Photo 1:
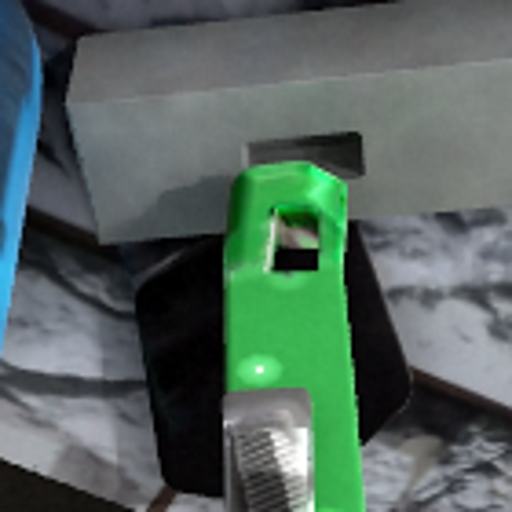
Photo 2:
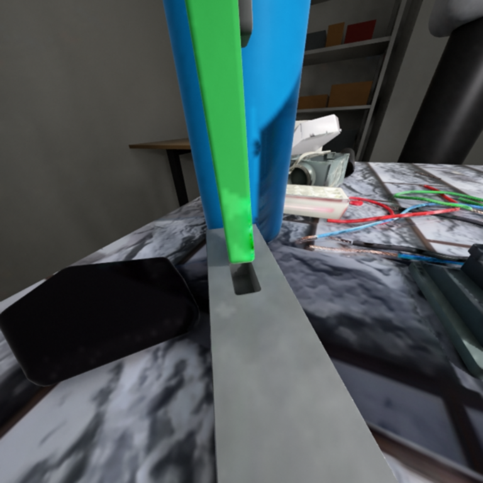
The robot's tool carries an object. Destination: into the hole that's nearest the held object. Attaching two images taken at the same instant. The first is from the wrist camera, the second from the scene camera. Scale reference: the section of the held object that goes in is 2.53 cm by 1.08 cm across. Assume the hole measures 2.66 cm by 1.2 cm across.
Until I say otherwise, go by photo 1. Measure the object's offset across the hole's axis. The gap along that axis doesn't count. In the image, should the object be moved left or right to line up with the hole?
Right
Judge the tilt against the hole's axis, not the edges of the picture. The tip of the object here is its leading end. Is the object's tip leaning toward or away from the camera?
It's leaning toward the camera.
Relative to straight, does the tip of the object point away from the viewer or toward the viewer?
toward
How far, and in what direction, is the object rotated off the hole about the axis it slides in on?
6 degrees clockwise
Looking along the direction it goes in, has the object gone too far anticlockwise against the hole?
No
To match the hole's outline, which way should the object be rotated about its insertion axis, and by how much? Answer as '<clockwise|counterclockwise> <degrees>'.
counterclockwise 6
